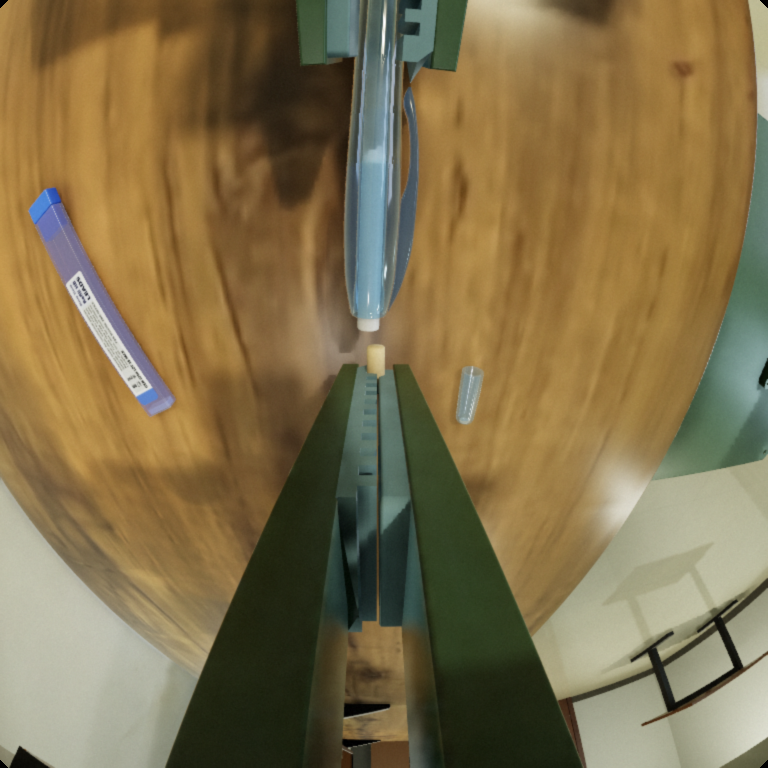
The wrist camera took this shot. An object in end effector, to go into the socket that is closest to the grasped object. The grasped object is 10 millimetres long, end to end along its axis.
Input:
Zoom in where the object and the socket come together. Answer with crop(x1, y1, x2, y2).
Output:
crop(330, 310, 430, 410)
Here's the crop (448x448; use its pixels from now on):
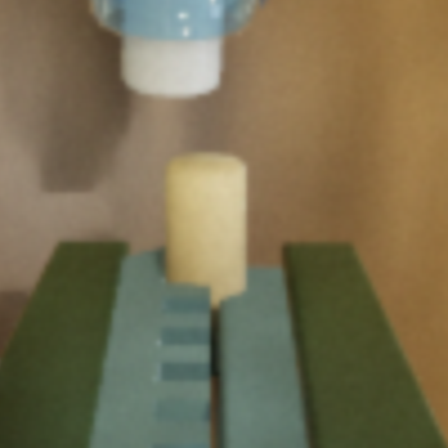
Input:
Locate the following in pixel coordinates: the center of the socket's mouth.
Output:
[171, 81]
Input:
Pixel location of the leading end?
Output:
[205, 161]
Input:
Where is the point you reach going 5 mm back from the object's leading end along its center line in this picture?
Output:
[205, 270]
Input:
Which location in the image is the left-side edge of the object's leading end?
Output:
[164, 161]
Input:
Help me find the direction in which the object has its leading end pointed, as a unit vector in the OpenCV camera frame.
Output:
[0.01, -0.94, -0.34]
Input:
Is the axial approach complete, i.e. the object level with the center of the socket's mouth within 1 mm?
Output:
No
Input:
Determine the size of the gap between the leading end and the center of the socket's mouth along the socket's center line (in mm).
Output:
2.9 mm
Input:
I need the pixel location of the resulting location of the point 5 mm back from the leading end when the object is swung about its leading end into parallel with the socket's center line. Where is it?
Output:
[202, 266]
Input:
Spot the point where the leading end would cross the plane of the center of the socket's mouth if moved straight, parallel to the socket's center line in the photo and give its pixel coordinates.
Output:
[207, 97]
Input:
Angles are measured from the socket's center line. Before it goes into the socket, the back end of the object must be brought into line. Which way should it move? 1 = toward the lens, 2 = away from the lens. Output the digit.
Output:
2
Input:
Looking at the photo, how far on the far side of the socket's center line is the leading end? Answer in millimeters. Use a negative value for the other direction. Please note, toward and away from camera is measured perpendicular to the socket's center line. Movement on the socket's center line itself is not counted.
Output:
-2.2
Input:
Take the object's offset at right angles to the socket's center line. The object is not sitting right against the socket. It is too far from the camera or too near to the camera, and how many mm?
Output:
Too near to the camera, by 2.2 mm.
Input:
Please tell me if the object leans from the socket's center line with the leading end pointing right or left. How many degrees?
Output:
Left, 1°
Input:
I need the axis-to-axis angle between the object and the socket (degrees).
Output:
6°
